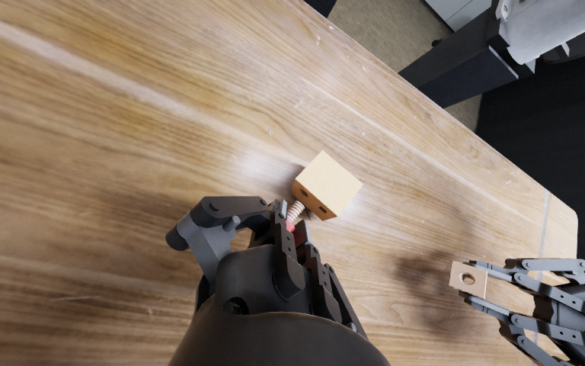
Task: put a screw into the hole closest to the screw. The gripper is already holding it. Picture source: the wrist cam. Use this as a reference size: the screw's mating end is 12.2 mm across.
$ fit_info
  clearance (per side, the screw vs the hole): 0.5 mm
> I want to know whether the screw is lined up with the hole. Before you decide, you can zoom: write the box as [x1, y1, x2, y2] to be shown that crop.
[260, 160, 360, 260]
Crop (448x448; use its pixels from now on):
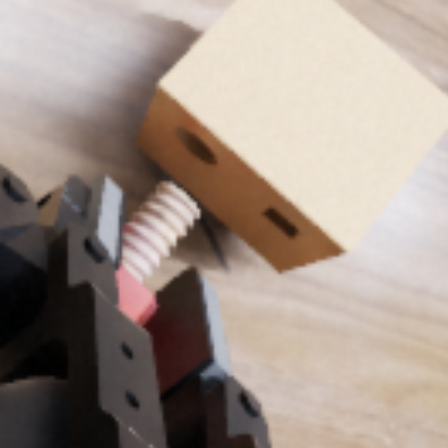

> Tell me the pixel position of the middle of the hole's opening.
[195, 145]

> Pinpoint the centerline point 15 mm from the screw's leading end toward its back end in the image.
[139, 246]

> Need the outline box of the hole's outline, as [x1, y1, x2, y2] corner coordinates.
[174, 125, 217, 165]

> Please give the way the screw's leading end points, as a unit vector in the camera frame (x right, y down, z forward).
[0.66, -0.70, 0.27]

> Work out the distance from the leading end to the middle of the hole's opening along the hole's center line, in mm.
11.4

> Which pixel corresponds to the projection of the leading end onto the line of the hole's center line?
[163, 181]

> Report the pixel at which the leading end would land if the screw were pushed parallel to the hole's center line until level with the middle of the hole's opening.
[213, 162]

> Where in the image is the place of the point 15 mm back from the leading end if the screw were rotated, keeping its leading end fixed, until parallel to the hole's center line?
[139, 246]

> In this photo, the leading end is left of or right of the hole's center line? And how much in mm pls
5.8 mm right
